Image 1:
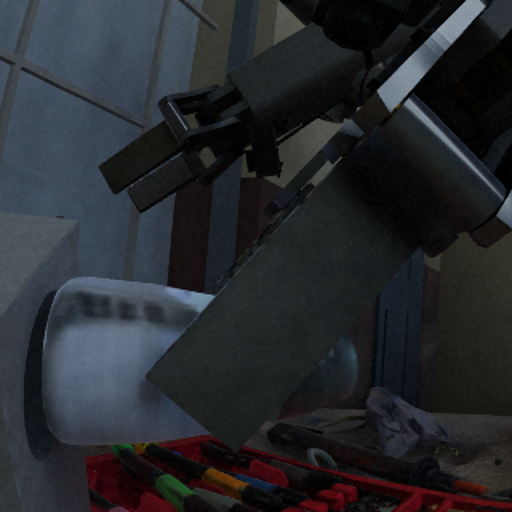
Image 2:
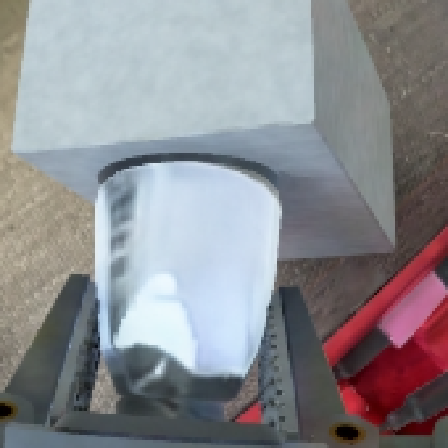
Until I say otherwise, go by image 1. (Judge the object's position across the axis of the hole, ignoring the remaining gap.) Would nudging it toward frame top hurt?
Yes
